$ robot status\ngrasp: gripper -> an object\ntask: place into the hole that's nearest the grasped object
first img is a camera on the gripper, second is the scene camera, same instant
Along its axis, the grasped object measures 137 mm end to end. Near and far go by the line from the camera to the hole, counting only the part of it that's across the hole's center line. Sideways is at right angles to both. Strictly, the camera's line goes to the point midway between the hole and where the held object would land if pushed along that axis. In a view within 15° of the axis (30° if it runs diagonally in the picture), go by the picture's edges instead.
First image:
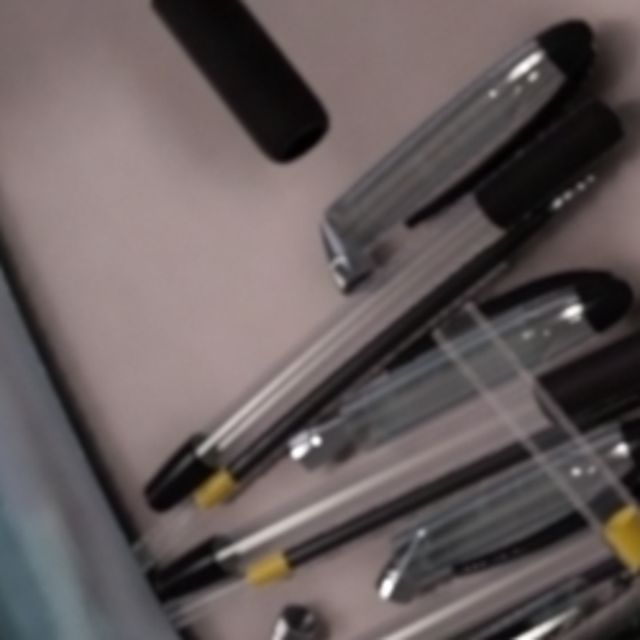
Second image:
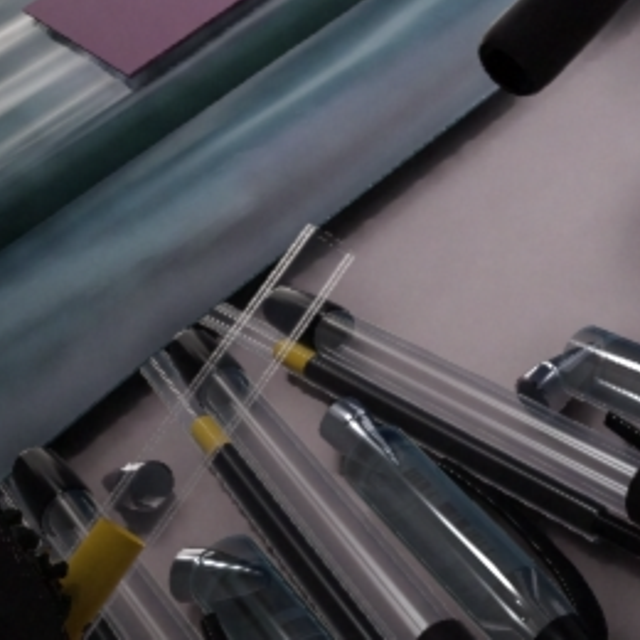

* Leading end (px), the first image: x=451, y=319
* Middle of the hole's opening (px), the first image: x=302, y=142
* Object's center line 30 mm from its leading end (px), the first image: x=614, y=514
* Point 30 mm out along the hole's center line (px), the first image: x=458, y=330
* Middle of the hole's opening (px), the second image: x=506, y=68
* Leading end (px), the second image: x=331, y=240
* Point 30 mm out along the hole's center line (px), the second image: x=329, y=265
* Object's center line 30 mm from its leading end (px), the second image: x=130, y=520
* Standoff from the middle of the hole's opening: 28.9 mm
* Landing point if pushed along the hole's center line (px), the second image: x=504, y=50
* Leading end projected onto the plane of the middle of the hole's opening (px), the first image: x=299, y=133
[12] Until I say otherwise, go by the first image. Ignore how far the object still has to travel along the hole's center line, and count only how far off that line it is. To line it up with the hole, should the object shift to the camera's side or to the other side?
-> the other side
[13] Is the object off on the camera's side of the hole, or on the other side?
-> the camera's side
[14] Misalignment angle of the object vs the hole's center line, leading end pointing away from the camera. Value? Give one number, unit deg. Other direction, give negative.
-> -12
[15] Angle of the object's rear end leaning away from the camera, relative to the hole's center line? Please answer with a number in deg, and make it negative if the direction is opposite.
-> 12
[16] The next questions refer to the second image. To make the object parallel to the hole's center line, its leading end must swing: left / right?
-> Right
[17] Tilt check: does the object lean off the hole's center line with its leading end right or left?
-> Left
